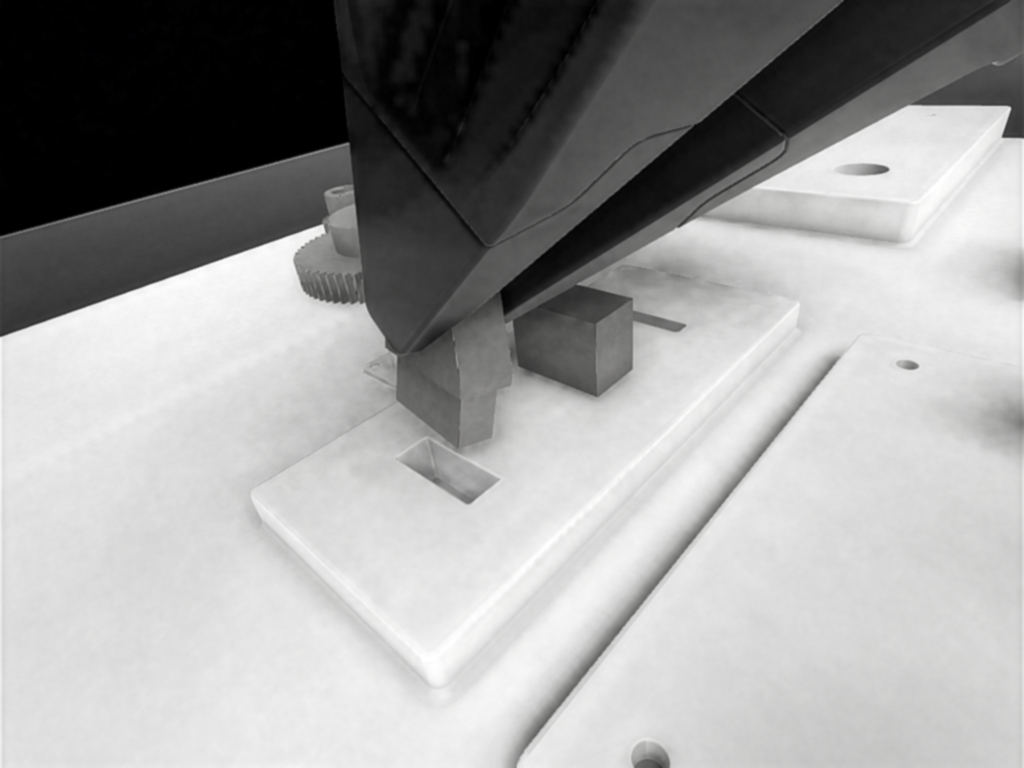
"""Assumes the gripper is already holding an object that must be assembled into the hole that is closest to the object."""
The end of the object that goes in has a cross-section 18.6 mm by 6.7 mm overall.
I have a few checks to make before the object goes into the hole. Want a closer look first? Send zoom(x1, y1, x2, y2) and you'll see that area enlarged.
zoom(360, 300, 600, 540)
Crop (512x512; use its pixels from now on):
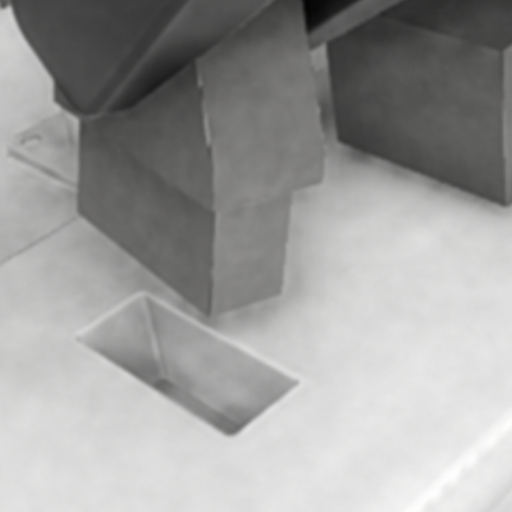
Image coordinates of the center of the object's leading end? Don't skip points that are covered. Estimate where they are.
(175, 251)
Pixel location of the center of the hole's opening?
(182, 357)
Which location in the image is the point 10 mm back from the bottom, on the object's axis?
(182, 133)
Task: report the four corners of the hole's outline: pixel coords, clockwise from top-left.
(73, 336), (141, 289), (301, 380), (230, 437)
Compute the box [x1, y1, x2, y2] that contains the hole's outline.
[73, 289, 301, 437]
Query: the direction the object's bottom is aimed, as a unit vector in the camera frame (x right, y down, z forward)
[-0.11, 0.90, 0.42]
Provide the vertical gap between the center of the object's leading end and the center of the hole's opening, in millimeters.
9.6 mm
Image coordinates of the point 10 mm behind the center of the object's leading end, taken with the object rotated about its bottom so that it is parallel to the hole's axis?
(150, 142)
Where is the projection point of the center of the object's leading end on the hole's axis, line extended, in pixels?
(160, 262)
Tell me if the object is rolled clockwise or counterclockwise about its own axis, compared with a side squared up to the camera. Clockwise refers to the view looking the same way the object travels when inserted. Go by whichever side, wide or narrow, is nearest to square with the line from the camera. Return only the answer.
Counterclockwise
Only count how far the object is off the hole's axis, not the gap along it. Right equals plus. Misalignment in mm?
1.3 mm
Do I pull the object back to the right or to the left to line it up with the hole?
left
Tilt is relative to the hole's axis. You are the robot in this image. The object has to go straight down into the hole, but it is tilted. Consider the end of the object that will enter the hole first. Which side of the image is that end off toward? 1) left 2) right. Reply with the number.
1
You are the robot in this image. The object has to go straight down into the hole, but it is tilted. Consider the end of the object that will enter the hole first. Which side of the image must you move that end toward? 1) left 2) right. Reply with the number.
2
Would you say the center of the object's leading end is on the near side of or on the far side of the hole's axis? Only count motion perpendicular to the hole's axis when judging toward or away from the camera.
Far side
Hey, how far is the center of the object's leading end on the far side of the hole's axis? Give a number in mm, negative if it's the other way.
1.1
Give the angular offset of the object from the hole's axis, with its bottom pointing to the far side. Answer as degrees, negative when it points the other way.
-5
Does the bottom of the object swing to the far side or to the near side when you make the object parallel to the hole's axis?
Far side
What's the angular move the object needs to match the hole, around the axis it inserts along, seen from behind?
7 degrees counterclockwise
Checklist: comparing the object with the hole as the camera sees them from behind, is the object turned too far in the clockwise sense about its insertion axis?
Yes
